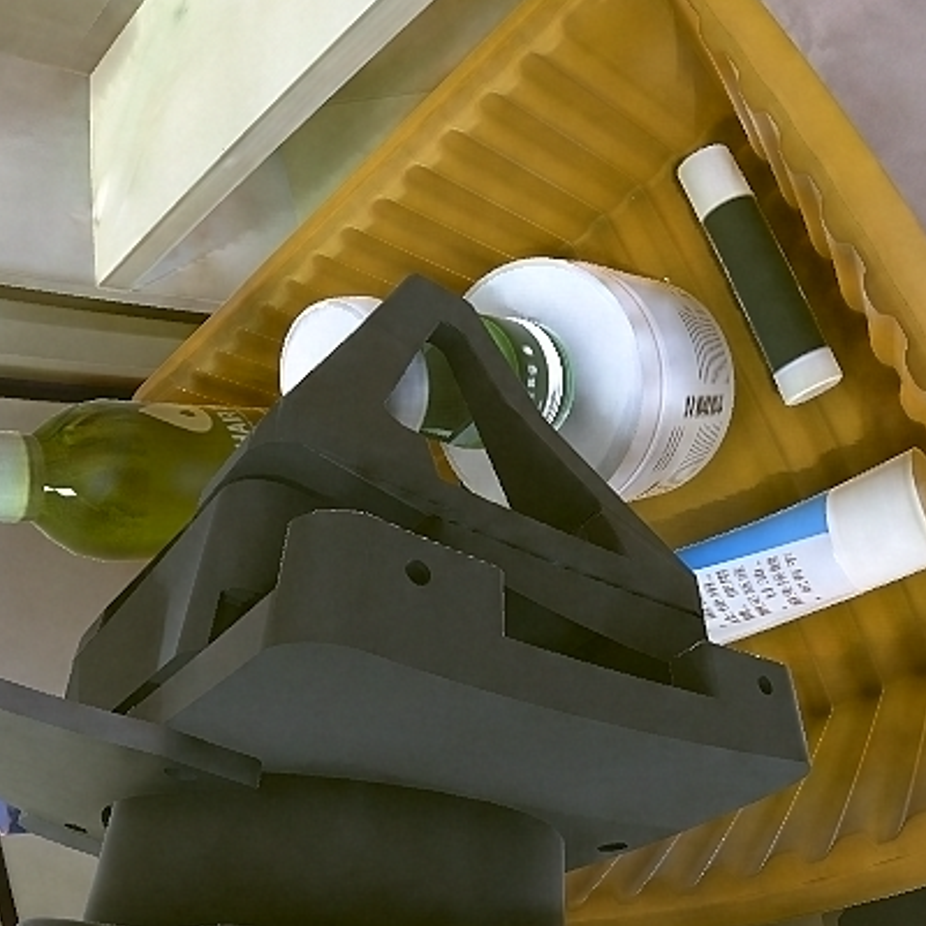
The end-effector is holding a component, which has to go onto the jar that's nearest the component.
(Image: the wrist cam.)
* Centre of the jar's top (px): (439, 380)
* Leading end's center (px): (367, 378)
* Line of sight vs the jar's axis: 44°
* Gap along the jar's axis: 1.81 cm
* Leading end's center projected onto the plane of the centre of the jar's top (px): (433, 382)
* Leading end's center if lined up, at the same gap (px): (373, 376)

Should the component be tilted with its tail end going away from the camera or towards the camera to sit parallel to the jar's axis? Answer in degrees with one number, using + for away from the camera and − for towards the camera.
3

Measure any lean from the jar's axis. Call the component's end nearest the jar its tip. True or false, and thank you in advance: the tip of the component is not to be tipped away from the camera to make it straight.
True

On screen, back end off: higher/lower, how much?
Lower, 8°

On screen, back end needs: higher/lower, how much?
Higher, 8°

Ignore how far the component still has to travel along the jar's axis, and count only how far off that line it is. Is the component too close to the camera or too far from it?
Too far

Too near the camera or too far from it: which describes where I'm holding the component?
Too far from it.
